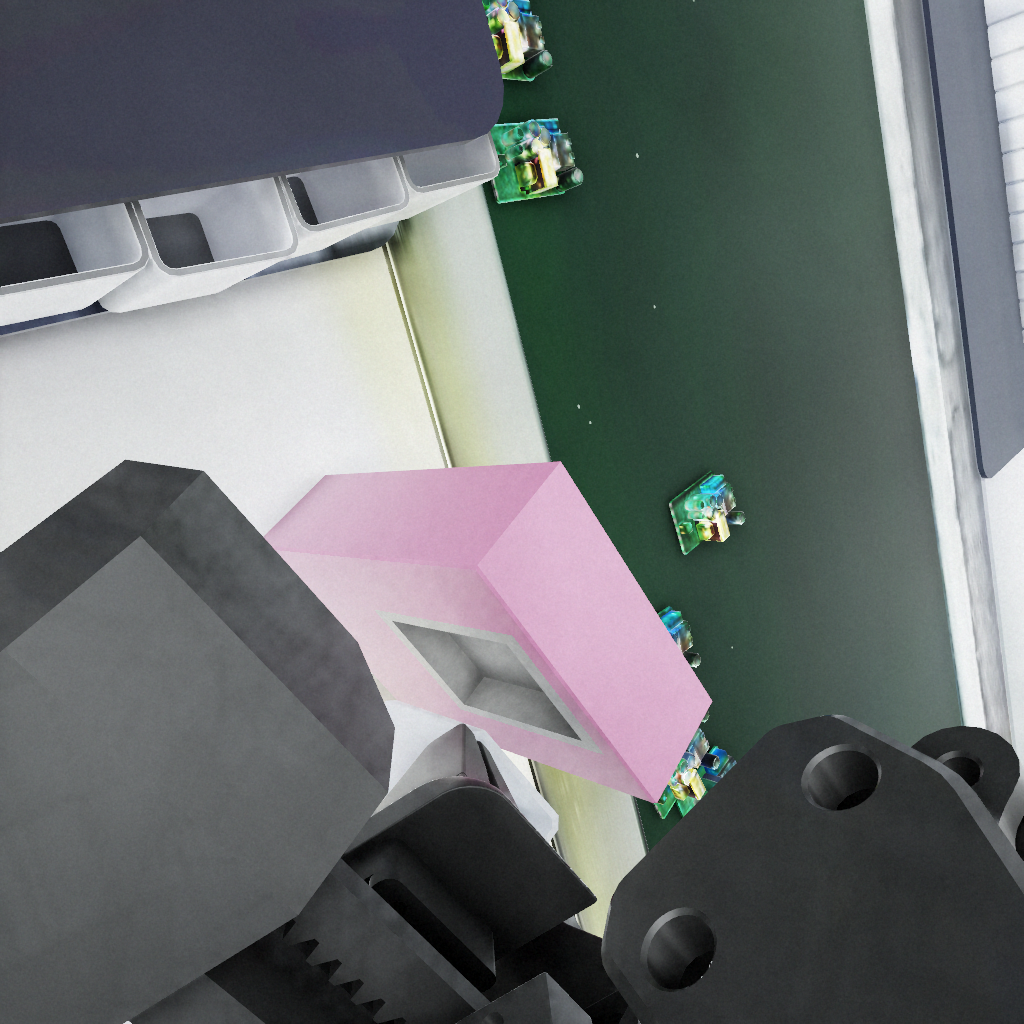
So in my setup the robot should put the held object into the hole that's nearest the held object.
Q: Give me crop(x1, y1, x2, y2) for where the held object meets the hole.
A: crop(260, 500, 640, 880)
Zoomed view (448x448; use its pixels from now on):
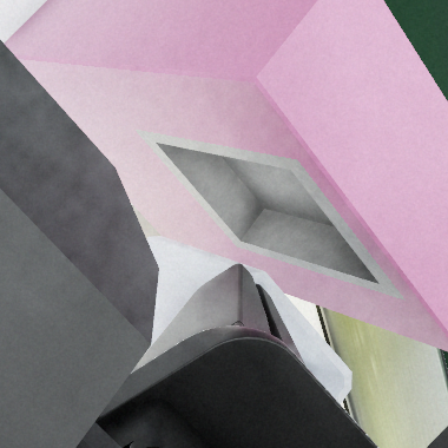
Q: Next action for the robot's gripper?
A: Tilt the held object's rear end 4 deg right, pivoting on its leading end. Roll it 7 deg clockwise, as seen from its rear end. Move the held object 9.3 mm left and 10.6 mm closer to the camera. Then slide it straight in.
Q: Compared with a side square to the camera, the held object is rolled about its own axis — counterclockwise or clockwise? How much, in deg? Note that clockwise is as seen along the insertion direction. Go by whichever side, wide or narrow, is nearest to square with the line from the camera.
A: 31 deg clockwise
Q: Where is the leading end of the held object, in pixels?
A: (250, 299)
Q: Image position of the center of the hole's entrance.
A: (262, 209)
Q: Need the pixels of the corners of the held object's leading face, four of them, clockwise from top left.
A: (157, 231), (261, 266), (355, 376), (241, 324)
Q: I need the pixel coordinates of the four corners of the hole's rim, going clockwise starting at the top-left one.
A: (155, 142), (290, 169), (380, 284), (240, 241)
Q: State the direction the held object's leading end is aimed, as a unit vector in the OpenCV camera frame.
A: [0.61, -0.65, 0.45]
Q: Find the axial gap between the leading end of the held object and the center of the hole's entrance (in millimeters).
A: 14.8
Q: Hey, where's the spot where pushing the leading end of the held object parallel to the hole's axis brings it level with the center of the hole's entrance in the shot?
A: (287, 246)
